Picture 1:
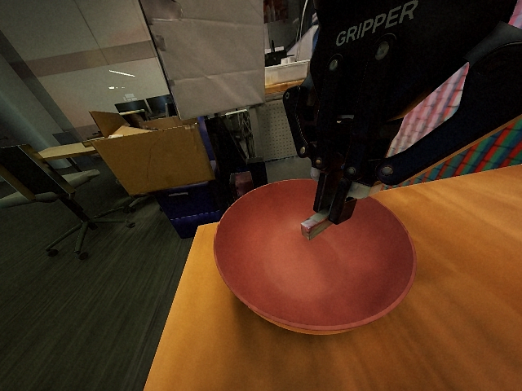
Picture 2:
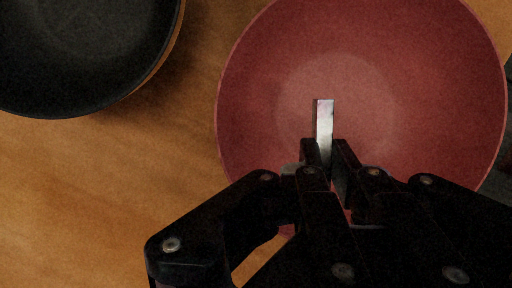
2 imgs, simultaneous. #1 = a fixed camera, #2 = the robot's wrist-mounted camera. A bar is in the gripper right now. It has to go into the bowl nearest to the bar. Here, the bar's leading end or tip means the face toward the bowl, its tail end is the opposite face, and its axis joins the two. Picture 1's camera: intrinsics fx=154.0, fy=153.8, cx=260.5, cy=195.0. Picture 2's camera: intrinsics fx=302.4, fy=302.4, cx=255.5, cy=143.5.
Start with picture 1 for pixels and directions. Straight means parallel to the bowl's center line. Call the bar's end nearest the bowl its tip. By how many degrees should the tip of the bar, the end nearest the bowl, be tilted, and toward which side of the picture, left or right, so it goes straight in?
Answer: 4° to the left
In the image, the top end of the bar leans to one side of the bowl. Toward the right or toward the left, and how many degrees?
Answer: Toward the left, 4°
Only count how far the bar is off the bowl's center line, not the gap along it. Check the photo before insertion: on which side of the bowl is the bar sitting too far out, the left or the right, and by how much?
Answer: The right, 26.5 mm
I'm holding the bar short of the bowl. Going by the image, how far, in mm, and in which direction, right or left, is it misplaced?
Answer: 26.5 mm, right
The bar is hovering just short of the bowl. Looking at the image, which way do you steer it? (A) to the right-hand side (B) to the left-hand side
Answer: B
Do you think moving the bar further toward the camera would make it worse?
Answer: Yes
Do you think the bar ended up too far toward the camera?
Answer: Yes
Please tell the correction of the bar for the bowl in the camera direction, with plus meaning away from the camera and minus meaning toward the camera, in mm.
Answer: +4.7 mm
